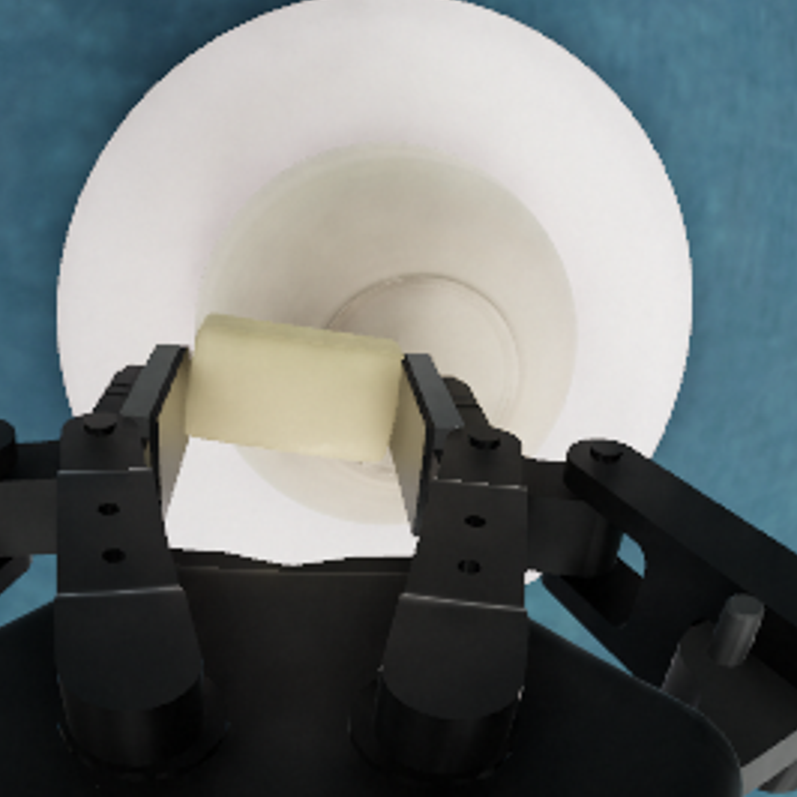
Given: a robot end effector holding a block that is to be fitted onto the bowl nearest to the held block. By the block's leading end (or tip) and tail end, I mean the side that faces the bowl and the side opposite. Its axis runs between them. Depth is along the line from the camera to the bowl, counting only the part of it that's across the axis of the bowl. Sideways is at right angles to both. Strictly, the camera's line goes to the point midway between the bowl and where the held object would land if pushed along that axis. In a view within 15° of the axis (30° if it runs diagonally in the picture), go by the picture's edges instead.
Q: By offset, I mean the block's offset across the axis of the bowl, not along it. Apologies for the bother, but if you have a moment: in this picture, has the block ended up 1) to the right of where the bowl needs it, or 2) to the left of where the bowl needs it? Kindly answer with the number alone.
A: 2
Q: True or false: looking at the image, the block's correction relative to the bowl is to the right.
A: True
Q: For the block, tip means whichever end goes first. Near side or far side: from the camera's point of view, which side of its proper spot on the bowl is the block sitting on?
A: Near side
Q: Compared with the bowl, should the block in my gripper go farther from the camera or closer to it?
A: It should go farther from the camera.
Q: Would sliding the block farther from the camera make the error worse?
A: No
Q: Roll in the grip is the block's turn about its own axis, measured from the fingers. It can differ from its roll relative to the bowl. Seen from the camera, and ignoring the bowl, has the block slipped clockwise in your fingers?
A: Yes
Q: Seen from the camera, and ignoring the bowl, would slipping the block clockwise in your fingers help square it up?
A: No
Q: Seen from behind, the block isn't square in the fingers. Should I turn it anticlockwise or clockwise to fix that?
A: anticlockwise
